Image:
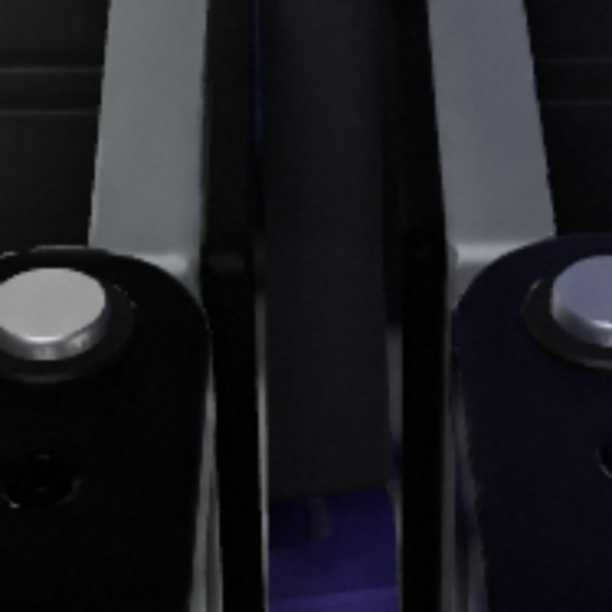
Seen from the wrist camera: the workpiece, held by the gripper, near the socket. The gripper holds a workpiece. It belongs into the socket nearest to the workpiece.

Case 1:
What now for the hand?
Move the workpiece 5.1 mm left. Then slide it straight in.

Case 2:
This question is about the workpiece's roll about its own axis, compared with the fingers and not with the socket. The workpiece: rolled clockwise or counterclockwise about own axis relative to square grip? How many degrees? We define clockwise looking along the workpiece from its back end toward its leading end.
Counterclockwise, 10.9°

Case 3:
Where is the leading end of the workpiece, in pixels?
(311, 457)

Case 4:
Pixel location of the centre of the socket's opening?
(227, 500)

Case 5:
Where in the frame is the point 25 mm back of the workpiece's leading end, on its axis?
(299, 85)

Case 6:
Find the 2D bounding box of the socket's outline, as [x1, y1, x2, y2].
[124, 440, 336, 565]

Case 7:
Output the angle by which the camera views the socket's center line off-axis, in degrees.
53.5°

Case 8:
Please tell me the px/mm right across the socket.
16.8

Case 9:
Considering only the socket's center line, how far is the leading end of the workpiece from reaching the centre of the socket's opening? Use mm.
3.0 mm

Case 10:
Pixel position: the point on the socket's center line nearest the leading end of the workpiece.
(226, 458)

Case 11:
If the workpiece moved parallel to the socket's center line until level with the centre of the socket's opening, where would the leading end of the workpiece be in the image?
(312, 499)
